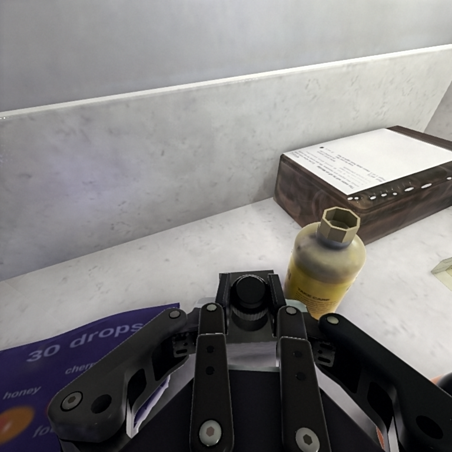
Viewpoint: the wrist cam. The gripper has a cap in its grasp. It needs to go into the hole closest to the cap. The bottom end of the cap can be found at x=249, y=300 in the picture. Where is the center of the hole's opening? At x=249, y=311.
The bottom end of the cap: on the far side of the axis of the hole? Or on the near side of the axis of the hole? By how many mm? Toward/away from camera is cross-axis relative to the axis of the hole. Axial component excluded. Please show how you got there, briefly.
Lower end at x=249, y=300, hole at x=249, y=311
Gap along the axis ≈ 21.5 mm
Pushed straight in, it lands at x=249, y=314
Its miss has a component of 2.6 px to the near side
Scale that way ≈ 1.26 px/mm
Offset = 2.6 / 1.26 = 2.1 mm
=> 2.1 mm to the near side

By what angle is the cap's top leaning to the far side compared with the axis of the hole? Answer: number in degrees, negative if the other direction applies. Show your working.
If it were straight, the cap would be seen about 28° from end-on
It's seen about 19° from end-on
Its top leans 28 - 19 = 9° to the near side, so its lower end points to the far side
=> -9
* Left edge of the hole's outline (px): x=230, y=309
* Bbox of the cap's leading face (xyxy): [230, 282, 269, 320]
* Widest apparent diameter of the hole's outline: 39 px
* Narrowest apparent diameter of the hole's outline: 37 px
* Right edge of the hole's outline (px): x=269, y=313
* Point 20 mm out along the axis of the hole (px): x=250, y=298
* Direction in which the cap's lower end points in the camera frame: [0.07, 0.61, 0.79]
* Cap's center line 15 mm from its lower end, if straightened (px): x=250, y=289
